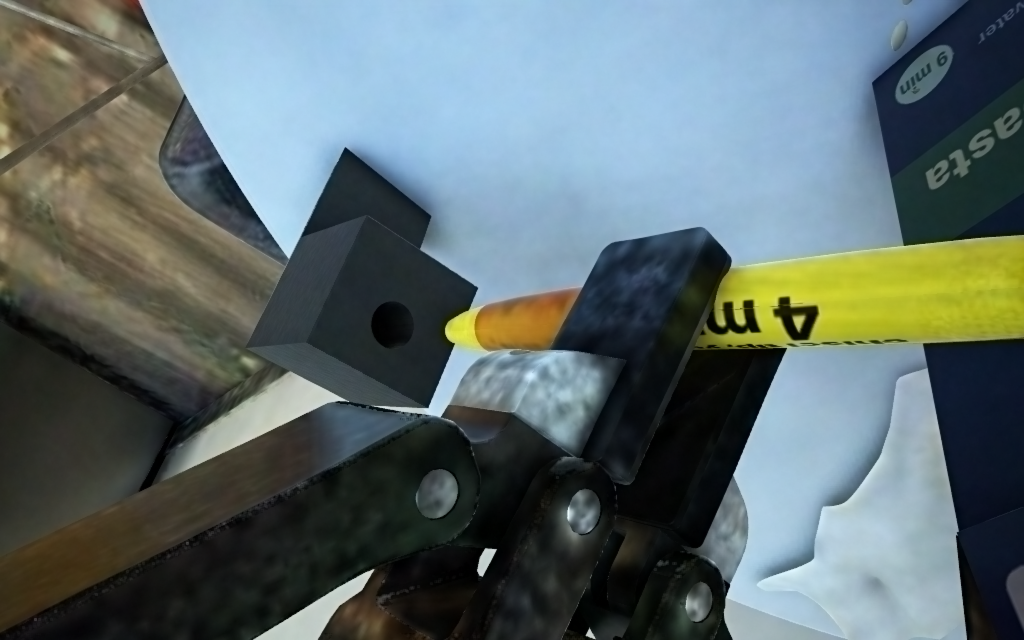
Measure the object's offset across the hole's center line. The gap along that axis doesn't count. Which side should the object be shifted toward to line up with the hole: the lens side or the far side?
the lens side

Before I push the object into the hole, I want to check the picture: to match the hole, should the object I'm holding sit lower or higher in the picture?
higher

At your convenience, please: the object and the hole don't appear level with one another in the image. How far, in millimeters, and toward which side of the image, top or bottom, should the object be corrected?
Toward the top, 2.7 mm

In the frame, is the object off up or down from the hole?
down
